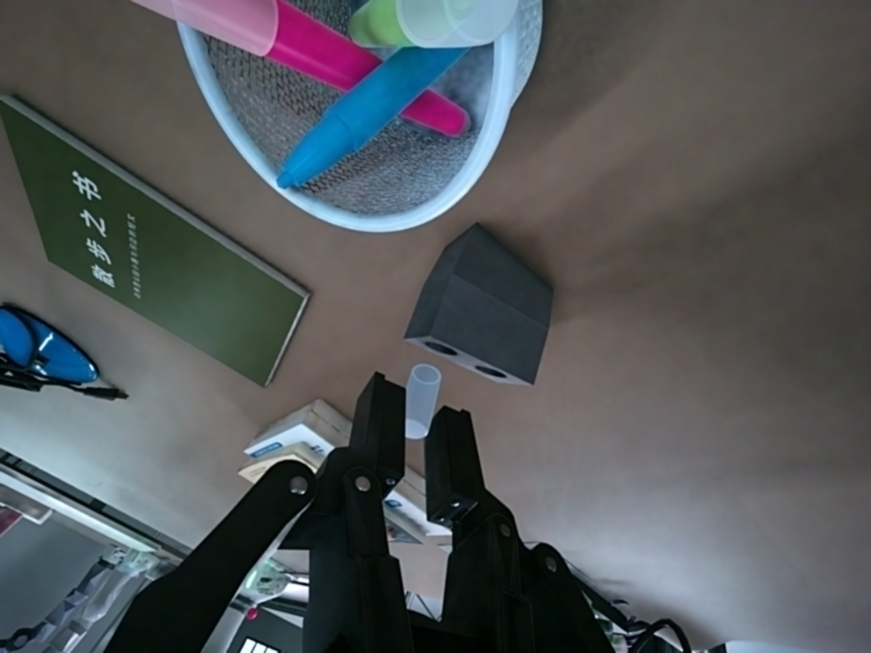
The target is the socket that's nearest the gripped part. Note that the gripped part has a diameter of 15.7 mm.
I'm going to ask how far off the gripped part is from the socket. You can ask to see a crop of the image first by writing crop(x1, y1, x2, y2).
crop(350, 320, 470, 440)
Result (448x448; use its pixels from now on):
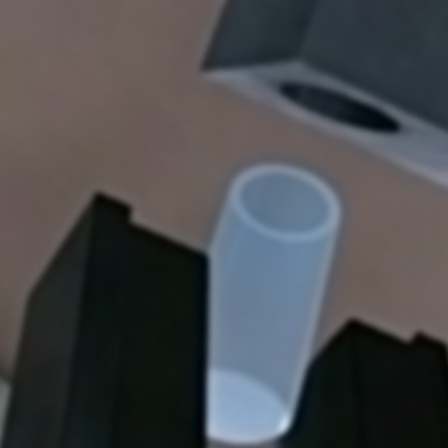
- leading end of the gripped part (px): (284, 204)
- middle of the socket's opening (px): (339, 108)
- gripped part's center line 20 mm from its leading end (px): (251, 323)
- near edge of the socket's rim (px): (344, 95)
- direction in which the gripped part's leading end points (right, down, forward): [0.19, -0.66, 0.73]
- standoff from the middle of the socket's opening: 13.7 mm
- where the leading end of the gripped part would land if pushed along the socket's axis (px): (317, 111)
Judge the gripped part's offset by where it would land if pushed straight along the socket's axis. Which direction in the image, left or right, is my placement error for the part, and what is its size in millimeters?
Left, 2.7 mm
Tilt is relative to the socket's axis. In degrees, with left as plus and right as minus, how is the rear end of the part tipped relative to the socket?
-3°
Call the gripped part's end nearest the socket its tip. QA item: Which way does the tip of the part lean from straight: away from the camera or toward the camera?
The tip leans 32° away from the camera.
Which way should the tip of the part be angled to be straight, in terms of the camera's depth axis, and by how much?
Toward the camera, 32°
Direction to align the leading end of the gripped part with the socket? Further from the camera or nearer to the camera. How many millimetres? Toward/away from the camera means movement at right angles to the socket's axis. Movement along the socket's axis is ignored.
6.6 mm nearer
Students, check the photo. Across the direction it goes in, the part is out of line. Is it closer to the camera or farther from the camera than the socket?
Farther
